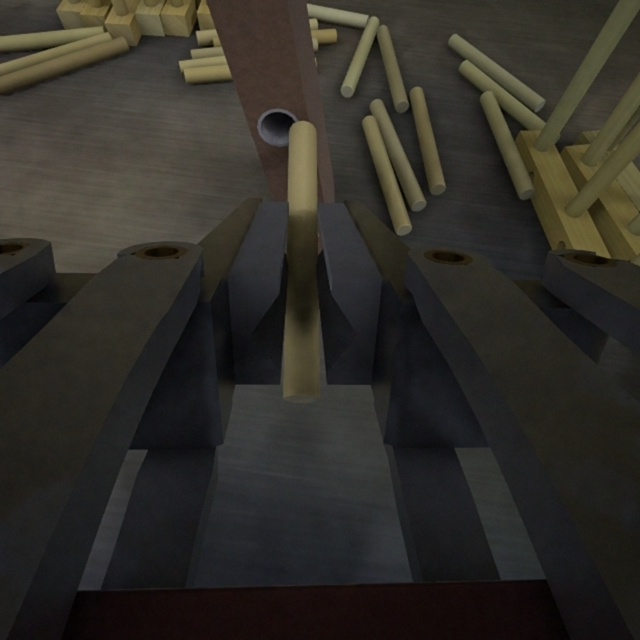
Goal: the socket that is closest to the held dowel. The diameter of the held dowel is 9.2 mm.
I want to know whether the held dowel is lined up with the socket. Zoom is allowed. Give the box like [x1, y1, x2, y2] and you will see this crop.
[240, 60, 390, 210]
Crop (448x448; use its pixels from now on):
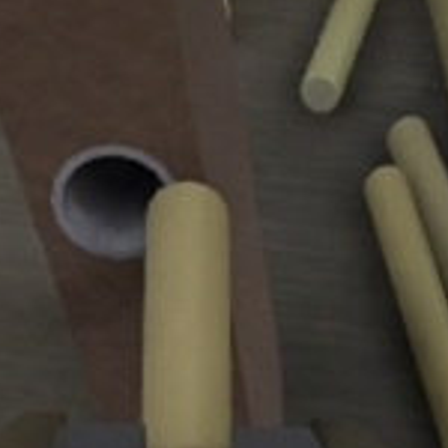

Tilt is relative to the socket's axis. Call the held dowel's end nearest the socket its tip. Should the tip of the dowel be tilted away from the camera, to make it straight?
Yes

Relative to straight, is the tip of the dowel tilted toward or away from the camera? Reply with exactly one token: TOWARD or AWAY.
TOWARD

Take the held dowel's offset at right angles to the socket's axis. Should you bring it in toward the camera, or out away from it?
Out away from it

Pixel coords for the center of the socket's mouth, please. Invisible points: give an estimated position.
(116, 204)

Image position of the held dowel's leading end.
(187, 213)

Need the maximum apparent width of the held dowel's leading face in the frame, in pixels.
81 px

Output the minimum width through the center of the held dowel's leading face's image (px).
66 px

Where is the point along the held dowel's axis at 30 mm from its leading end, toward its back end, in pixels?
(186, 421)

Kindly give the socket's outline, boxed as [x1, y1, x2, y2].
[62, 155, 170, 250]

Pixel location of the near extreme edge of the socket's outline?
(116, 154)

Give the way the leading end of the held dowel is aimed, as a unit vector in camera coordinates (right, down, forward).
[-0.01, -0.92, 0.40]

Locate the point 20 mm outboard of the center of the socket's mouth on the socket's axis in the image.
(109, 327)

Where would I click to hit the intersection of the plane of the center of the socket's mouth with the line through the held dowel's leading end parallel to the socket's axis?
(187, 202)

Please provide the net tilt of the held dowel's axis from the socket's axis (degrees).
4°
